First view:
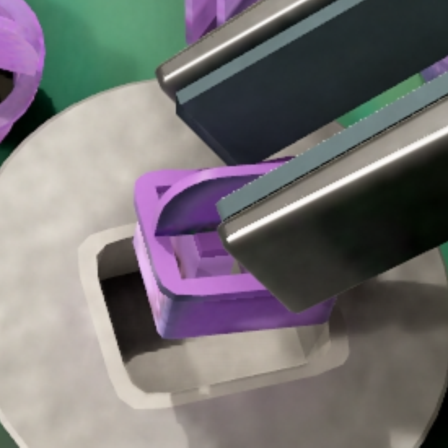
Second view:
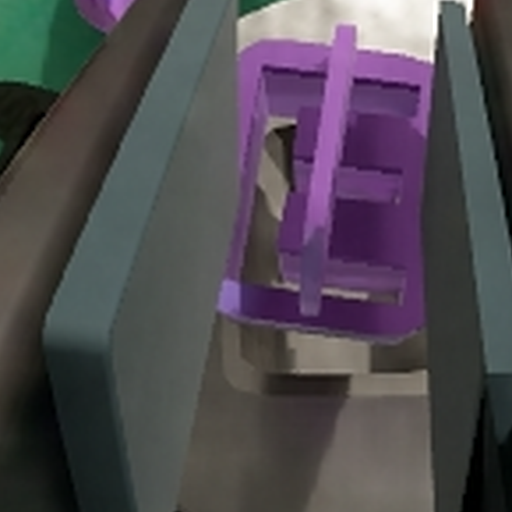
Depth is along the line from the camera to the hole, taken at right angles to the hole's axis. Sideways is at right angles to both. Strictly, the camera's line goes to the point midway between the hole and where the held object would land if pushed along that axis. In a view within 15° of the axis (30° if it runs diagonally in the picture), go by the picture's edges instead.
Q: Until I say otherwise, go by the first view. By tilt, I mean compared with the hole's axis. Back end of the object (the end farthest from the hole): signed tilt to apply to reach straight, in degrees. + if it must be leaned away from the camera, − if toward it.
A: -12°

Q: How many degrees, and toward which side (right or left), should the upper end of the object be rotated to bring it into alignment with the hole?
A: 7° to the right

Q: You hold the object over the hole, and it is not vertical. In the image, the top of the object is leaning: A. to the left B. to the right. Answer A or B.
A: A

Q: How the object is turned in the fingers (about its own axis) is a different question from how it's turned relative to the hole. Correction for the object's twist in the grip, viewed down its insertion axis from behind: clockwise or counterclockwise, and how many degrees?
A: Counterclockwise 4°

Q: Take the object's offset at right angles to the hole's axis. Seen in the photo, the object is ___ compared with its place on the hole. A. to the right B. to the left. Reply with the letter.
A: A

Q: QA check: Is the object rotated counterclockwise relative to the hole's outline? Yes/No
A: No

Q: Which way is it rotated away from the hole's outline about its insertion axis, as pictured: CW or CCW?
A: CW
